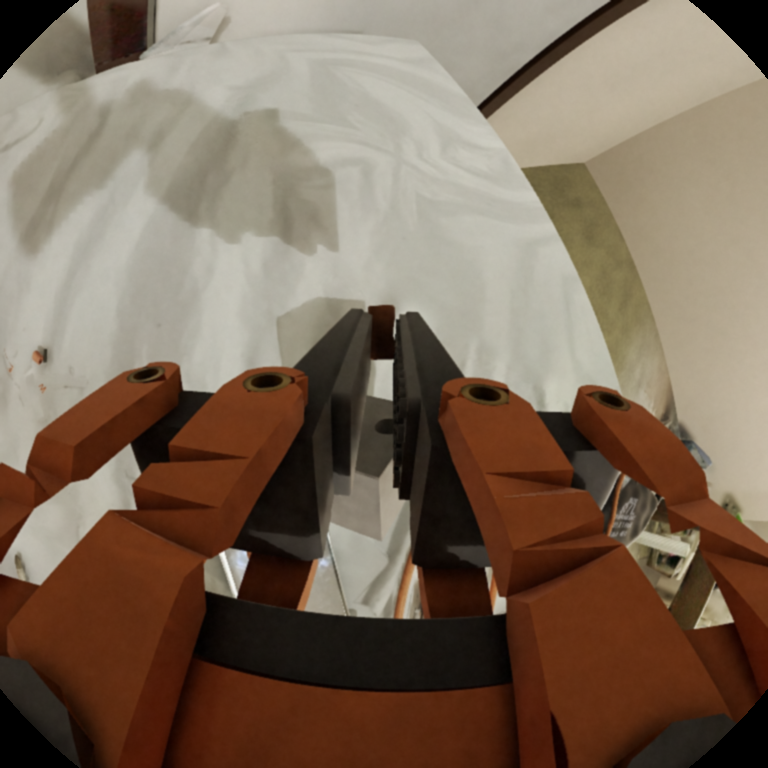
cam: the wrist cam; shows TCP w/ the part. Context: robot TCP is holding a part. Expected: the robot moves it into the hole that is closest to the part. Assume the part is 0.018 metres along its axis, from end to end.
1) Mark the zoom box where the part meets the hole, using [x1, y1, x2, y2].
[260, 270, 530, 540]
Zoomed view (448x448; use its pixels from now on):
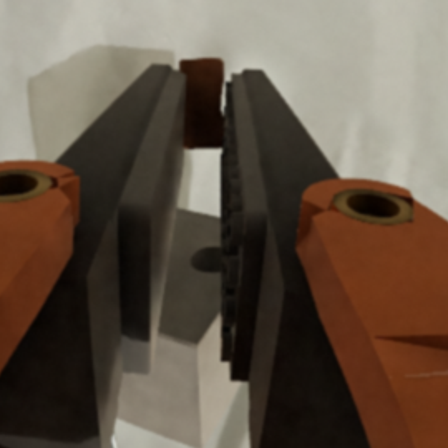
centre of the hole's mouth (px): [214, 259]
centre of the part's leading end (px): [204, 149]
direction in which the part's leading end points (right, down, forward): [0.03, 0.98, 0.21]
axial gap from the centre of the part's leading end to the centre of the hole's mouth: 32.3 mm
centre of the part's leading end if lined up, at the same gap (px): [212, 131]
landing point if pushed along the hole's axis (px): [207, 282]

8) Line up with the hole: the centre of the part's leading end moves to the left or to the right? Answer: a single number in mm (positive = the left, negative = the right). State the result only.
-1.6

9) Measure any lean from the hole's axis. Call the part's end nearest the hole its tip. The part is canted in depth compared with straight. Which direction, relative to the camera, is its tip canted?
Toward the camera

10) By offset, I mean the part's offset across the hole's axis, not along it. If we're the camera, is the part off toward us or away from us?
toward us

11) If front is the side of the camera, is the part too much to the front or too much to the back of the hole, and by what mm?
Too much to the front, 9.1 mm.
